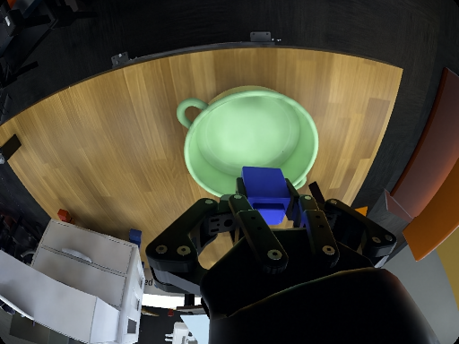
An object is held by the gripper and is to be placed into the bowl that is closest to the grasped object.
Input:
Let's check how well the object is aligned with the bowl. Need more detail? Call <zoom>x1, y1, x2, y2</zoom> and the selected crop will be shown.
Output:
<zoom>110, 0, 340, 230</zoom>
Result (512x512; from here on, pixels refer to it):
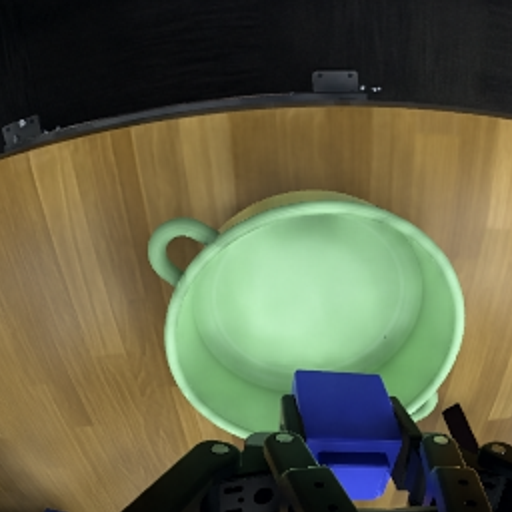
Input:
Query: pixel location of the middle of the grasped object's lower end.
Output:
[331, 400]
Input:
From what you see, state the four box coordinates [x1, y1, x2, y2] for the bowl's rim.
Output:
[174, 213, 457, 445]
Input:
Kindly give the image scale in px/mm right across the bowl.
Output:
2.0
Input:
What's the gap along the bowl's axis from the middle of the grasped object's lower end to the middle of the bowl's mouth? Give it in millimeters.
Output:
42.9 mm
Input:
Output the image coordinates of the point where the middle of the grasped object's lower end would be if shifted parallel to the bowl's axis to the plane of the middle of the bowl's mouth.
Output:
[318, 340]
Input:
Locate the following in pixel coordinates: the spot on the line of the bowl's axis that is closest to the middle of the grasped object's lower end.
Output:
[332, 413]
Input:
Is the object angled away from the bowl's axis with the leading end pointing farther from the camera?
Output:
yes
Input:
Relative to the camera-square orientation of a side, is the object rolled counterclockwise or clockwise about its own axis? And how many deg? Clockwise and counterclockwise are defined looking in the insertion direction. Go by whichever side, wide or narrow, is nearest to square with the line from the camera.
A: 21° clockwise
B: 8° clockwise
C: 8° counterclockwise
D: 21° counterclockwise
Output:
A
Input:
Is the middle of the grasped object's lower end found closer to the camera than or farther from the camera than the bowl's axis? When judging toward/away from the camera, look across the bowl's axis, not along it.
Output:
closer
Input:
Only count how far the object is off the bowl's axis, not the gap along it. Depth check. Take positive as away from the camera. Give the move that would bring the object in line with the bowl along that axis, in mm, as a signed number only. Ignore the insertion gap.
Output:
+7.5
